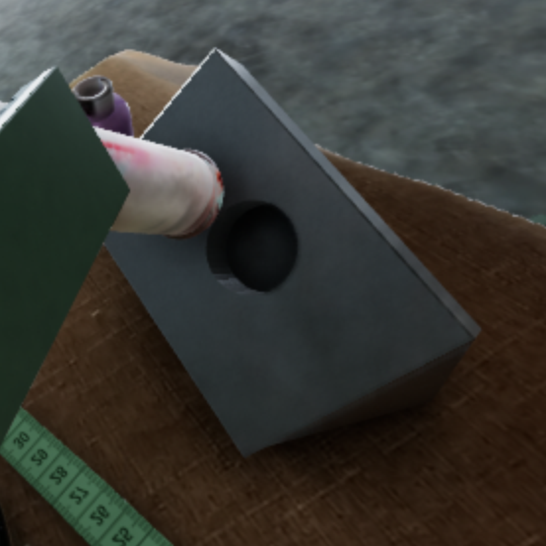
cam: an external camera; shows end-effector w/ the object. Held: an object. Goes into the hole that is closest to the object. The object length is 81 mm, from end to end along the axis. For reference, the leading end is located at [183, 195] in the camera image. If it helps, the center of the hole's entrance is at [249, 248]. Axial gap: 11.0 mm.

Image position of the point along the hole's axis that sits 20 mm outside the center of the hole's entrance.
[215, 247]

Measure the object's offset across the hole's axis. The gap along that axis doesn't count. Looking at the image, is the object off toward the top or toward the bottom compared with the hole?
It's off toward the top of the image.

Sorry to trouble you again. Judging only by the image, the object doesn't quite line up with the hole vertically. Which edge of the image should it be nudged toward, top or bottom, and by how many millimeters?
Bottom, 12.1 mm

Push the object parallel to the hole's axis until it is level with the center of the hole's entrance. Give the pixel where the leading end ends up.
[203, 198]

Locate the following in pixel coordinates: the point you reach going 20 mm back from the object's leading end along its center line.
[143, 187]

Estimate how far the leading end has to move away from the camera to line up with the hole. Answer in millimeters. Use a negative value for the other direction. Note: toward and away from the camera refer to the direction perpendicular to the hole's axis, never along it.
-16.0

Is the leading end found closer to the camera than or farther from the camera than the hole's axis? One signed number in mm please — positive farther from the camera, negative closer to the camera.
16.0

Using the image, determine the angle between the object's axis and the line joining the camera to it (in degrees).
30°
